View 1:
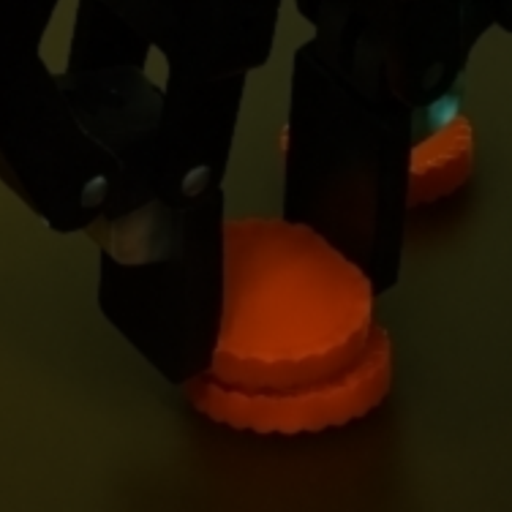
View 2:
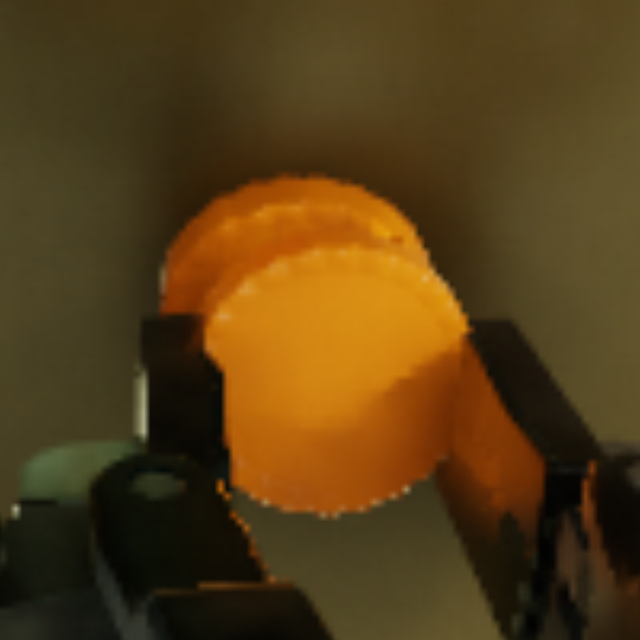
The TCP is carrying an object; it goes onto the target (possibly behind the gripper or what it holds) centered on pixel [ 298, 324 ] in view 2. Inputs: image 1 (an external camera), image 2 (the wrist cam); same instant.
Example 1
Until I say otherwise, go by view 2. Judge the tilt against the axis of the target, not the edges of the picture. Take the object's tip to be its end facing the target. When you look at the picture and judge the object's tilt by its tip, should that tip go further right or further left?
The tip should go further right.

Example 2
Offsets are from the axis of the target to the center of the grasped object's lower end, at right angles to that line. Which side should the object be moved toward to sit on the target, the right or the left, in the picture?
left

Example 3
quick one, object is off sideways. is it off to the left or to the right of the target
to the right

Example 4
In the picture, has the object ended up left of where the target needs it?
No

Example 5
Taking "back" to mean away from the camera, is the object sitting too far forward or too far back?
too far back

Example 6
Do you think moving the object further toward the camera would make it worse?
No

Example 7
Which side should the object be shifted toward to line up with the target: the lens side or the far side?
the lens side

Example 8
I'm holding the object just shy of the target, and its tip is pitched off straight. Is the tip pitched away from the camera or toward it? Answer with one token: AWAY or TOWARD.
AWAY

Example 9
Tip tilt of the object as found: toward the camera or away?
As found, the tip is tilted 14.3° away from the camera.

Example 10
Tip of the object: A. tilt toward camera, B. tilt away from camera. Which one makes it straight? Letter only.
A
